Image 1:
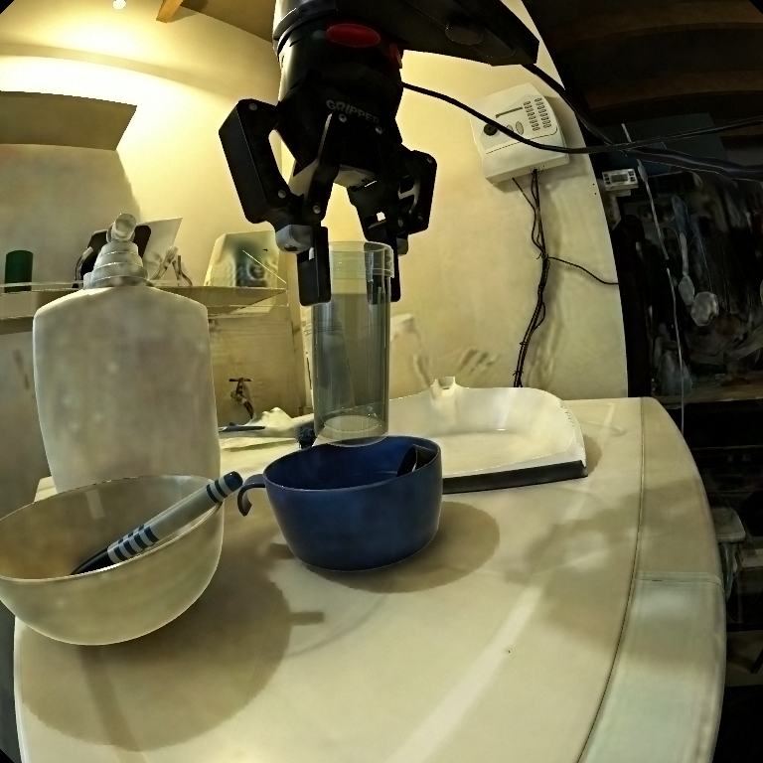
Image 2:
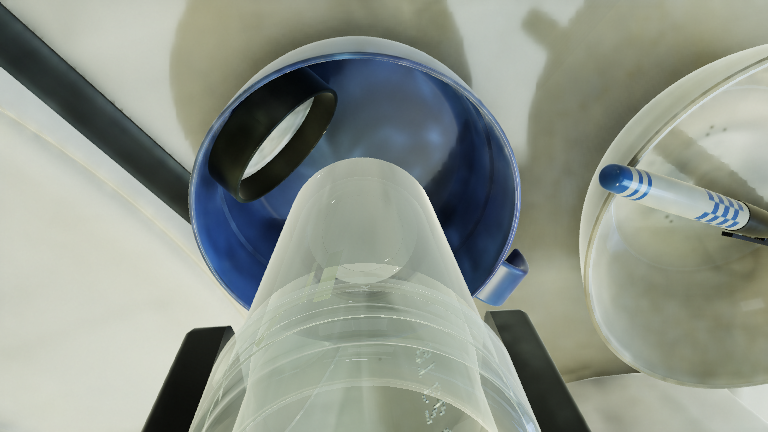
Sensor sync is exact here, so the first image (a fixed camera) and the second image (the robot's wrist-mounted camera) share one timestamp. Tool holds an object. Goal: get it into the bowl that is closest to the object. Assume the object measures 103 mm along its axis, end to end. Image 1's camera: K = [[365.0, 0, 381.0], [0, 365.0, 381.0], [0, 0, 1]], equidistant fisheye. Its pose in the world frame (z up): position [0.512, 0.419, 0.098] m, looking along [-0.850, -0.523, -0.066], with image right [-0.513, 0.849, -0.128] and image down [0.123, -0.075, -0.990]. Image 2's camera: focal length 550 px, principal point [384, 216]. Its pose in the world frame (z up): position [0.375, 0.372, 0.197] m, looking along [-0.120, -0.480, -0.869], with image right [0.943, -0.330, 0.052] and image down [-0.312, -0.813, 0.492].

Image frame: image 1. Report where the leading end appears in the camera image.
[351, 433]

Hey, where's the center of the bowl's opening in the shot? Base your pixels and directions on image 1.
[350, 457]

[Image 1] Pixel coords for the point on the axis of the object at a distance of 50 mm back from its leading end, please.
[350, 346]

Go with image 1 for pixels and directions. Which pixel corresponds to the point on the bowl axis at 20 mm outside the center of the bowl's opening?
[346, 425]

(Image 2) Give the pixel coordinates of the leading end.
[362, 227]

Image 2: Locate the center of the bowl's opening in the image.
[357, 220]

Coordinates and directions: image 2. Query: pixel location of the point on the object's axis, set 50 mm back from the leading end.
[363, 304]

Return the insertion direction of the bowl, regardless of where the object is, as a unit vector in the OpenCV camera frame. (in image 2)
[-0.05, -0.49, 0.87]

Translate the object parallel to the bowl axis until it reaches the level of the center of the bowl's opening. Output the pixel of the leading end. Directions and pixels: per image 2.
[361, 201]

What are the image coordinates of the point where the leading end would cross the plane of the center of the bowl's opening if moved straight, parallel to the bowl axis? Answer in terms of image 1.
[355, 459]

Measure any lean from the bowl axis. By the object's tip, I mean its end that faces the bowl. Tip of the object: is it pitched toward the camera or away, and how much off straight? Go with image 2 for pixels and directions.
Away, 12°

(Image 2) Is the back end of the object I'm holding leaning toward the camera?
Yes.

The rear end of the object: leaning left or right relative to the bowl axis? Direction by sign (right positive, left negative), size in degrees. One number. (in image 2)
0

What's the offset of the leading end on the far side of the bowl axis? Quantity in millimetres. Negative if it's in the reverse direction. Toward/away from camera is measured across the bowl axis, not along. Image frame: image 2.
-7

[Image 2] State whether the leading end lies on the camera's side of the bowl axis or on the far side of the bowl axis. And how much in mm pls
Camera's side, 7 mm
